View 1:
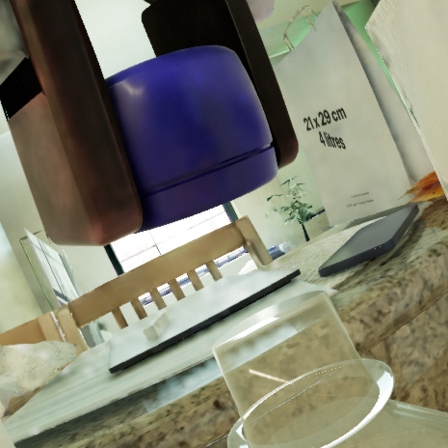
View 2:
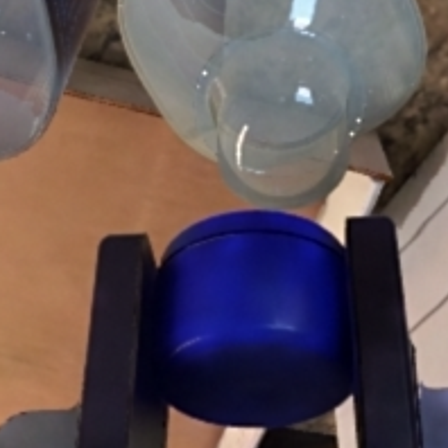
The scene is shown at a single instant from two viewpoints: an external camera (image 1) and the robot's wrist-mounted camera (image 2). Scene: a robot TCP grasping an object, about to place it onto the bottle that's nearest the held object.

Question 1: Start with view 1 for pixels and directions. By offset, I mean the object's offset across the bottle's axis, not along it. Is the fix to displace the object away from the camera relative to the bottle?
Yes
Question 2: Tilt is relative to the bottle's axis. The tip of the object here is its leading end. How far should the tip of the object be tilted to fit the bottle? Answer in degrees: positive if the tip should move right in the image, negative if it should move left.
+7°
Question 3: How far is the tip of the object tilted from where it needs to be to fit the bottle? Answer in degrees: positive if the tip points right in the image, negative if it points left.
-7°
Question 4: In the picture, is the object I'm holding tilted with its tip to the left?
Yes
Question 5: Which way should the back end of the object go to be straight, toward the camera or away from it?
Away from the camera, by 11°.
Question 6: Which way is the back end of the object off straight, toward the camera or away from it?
Toward the camera, by 11°.
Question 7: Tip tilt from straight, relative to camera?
11° away from the camera.
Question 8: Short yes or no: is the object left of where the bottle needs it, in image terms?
Yes
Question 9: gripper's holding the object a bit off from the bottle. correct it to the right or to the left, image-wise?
to the right
